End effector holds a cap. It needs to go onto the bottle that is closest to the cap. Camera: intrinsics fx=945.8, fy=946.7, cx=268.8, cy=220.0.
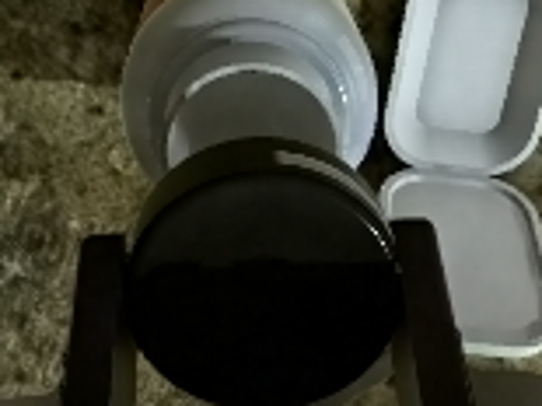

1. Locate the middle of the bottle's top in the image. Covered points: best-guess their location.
(252, 152)
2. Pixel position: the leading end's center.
(261, 254)
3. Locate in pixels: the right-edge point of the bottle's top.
(344, 146)
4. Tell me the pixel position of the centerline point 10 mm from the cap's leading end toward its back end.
(263, 288)
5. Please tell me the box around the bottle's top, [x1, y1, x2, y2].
[159, 62, 343, 234]
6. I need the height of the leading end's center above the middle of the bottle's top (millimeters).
22 mm
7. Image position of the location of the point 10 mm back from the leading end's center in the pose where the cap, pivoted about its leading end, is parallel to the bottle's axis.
(263, 286)
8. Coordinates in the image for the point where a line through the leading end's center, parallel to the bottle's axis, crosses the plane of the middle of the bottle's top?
(257, 197)
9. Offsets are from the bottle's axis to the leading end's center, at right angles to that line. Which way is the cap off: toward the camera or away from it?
Away from the camera, 8 mm.
